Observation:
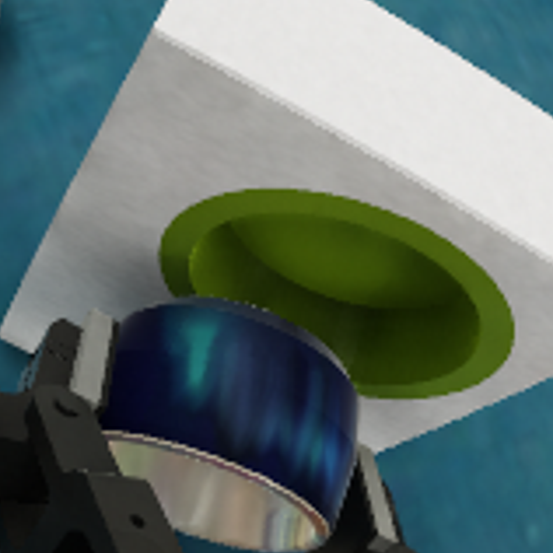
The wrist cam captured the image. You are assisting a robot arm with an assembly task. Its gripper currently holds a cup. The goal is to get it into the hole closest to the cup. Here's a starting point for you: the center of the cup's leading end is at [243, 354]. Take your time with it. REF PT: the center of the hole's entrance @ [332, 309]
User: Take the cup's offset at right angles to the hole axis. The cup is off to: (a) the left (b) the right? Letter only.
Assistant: a
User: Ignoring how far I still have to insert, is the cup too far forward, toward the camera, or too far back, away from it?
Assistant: It's too far back.
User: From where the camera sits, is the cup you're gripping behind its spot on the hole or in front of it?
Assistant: Behind
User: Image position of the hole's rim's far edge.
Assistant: [306, 371]
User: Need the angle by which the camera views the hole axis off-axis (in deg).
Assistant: 60°
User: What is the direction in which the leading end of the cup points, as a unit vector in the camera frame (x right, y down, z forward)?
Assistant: [0.32, -0.81, 0.50]
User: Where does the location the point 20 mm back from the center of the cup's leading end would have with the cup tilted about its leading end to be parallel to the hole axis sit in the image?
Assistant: [215, 431]
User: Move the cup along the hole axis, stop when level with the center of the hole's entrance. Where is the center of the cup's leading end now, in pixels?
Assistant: [252, 329]
